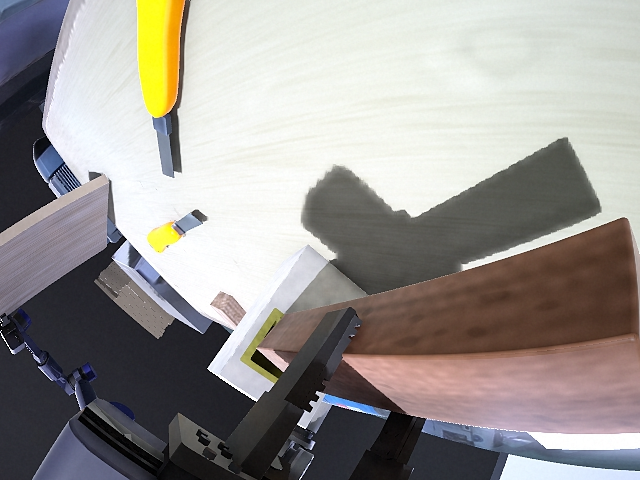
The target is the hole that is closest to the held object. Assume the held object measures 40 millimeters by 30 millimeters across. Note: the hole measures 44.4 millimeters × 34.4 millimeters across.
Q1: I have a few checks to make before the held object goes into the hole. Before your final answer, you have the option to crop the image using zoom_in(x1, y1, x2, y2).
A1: zoom_in(140, 160, 460, 480)
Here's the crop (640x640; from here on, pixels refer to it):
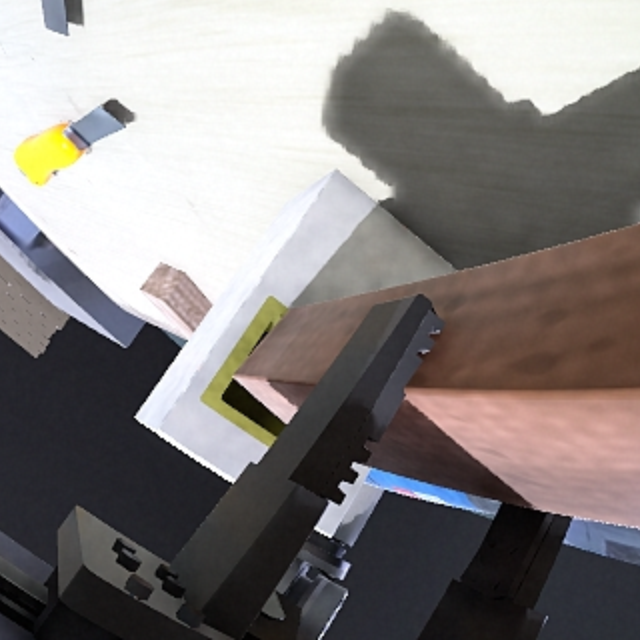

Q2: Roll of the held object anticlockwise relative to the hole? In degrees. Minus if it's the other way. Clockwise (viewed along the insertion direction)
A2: -6.8

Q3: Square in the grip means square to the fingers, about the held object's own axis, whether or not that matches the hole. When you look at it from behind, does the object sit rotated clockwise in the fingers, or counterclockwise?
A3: clockwise

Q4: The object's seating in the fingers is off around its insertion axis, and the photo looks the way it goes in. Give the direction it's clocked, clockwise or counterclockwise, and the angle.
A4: clockwise, 5.9°

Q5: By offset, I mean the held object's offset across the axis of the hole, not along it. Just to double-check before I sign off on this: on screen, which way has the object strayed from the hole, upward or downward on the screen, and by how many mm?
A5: Upward, 4.1 mm

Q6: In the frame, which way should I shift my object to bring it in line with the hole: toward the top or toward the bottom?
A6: bottom

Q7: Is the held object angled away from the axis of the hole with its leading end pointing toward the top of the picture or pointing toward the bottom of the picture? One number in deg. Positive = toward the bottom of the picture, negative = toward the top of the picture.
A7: -1.4

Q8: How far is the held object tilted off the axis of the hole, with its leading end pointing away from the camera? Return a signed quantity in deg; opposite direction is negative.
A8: 0.8
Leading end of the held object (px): [304, 381]
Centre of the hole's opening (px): [301, 393]
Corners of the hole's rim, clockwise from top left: [275, 313], [375, 385], [326, 469], [219, 398]
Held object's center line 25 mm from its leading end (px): [335, 383]
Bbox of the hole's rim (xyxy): [219, 313, 375, 469]
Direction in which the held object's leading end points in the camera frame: [-0.45, 0.28, 0.85]
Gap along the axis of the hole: 3.3 mm
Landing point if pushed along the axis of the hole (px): [300, 381]
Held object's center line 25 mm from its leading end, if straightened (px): [336, 381]
